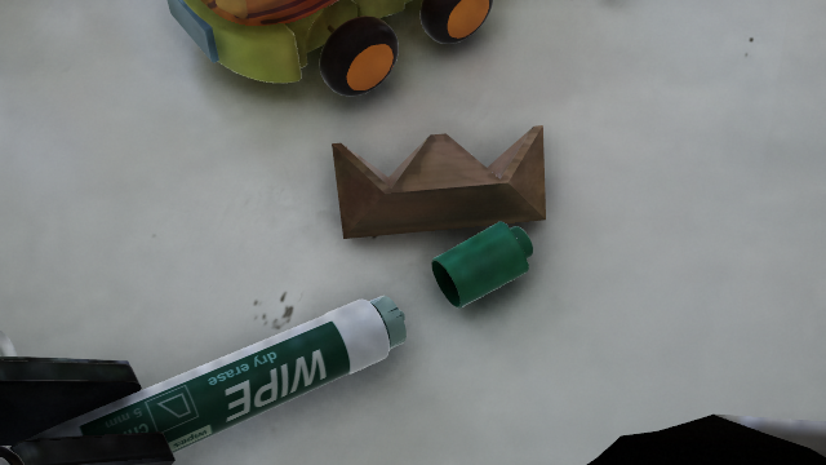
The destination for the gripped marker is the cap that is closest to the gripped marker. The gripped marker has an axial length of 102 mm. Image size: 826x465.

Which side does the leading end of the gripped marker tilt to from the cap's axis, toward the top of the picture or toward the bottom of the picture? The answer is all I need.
down
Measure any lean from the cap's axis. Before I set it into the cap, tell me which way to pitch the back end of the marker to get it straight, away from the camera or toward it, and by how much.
Away from the camera by 10°
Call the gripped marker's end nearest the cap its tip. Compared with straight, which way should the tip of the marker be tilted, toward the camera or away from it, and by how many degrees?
Toward the camera, 10°
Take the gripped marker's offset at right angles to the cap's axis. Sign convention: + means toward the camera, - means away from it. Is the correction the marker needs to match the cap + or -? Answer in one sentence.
The correction is -.
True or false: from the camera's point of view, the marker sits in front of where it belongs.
True
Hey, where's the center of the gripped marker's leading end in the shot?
(404, 314)
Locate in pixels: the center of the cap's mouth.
(446, 283)
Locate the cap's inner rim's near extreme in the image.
(452, 279)
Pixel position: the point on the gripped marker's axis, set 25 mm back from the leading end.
(323, 349)
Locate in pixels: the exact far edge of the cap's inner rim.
(439, 287)
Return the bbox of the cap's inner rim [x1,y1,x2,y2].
[432, 260, 460, 306]
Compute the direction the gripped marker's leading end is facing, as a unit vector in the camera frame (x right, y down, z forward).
[0.84, -0.32, 0.43]
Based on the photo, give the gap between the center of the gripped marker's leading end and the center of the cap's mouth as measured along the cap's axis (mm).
16.0
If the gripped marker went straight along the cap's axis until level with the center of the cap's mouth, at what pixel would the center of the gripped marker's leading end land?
(452, 287)
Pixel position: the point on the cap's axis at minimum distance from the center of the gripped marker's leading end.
(398, 310)
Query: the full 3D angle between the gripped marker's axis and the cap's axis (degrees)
11
